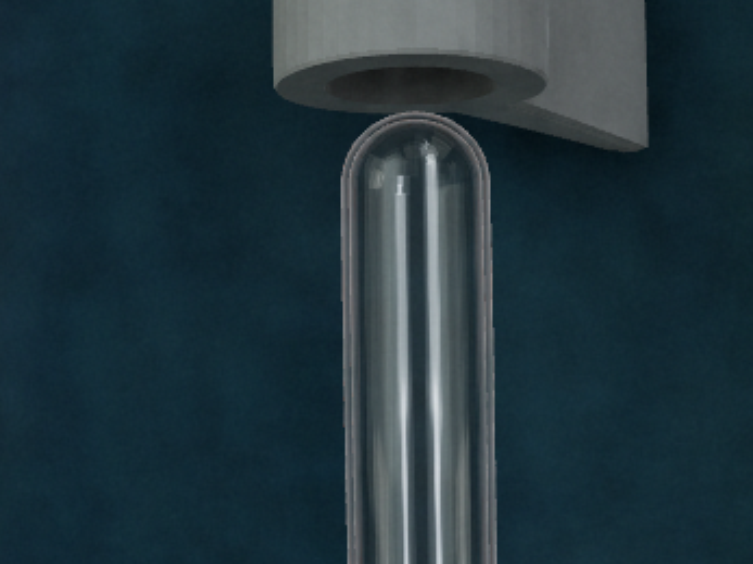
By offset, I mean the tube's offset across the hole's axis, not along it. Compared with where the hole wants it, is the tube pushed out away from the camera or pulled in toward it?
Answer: Pulled in
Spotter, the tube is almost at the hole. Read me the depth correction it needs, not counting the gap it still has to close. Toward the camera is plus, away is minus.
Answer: -8.0 mm
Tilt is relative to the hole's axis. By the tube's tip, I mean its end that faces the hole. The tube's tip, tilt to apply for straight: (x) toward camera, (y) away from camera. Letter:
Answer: x
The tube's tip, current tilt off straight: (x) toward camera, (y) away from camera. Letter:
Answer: y
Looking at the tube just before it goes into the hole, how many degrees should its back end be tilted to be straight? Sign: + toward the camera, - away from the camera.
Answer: -7°
